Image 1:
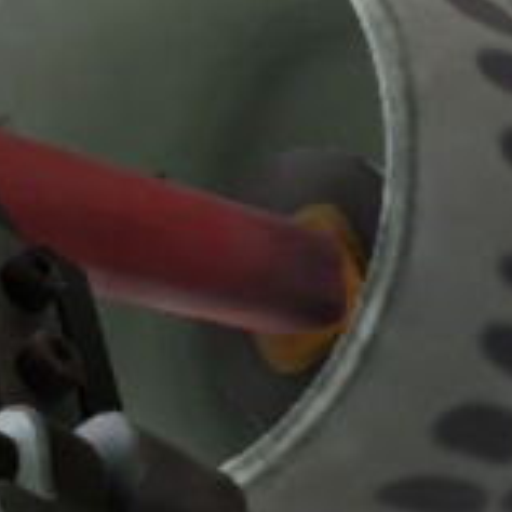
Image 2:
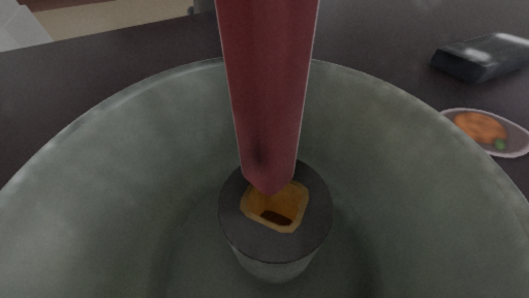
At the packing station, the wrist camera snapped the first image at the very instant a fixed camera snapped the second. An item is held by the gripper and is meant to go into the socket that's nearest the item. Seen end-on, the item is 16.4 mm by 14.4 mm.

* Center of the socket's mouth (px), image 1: (304, 286)
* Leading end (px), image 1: (296, 280)
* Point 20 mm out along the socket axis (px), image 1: (224, 260)
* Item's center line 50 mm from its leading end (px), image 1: (80, 223)
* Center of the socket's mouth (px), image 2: (274, 198)
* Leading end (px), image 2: (267, 172)
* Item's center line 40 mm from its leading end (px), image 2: (266, 60)
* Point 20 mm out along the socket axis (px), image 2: (275, 168)
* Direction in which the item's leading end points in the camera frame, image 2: [0.02, 0.69, 0.72]
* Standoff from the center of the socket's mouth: 10 mm
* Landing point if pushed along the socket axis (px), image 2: (267, 186)
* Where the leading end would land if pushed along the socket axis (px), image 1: (335, 293)

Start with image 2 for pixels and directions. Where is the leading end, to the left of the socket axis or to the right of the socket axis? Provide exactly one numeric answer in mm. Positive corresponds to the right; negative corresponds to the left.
-3

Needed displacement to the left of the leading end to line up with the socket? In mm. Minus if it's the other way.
-3

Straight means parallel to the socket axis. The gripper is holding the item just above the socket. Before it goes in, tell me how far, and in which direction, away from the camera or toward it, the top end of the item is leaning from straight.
3 degrees, away from the camera

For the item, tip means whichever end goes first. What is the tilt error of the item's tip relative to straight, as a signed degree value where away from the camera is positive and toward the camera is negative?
-3°

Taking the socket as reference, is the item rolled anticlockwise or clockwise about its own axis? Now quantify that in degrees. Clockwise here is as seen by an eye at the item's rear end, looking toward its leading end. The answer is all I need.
Clockwise, 20°

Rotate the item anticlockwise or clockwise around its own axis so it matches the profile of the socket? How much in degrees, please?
Anticlockwise, 20°

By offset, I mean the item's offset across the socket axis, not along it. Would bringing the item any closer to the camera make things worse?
No

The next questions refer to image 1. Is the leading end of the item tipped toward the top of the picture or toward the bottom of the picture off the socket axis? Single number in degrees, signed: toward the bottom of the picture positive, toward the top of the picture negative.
-2
